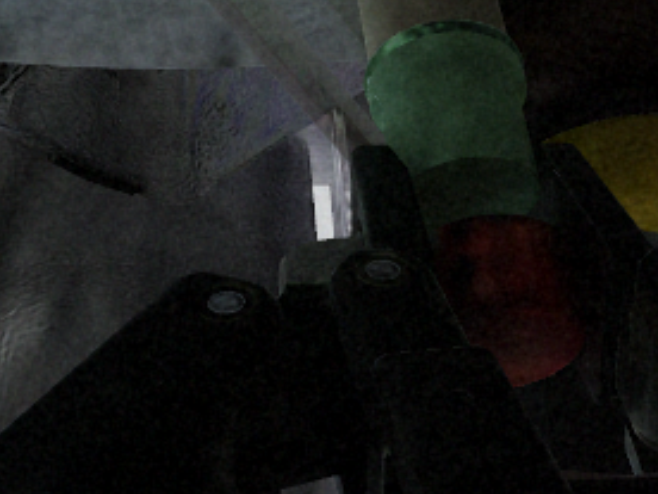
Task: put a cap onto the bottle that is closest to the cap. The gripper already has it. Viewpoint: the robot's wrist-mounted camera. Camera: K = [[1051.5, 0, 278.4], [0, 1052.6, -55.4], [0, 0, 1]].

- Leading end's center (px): (482, 262)
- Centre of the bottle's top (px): (468, 199)
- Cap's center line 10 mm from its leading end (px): (496, 327)
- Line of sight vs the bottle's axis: 58°
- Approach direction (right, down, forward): [-0.04, -0.68, 0.73]
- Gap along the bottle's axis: 10 mm
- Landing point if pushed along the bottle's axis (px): (469, 199)
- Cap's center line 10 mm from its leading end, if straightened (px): (496, 328)
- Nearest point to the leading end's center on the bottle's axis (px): (481, 262)
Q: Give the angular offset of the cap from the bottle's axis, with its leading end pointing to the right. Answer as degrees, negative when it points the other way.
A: -1
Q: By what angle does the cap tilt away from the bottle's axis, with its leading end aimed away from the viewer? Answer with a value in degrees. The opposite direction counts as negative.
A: 2
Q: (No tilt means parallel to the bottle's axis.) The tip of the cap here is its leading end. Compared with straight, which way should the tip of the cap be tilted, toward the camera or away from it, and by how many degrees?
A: Toward the camera, 2°
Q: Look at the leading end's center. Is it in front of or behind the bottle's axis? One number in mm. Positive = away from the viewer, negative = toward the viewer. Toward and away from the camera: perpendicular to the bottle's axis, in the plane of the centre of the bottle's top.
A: 0
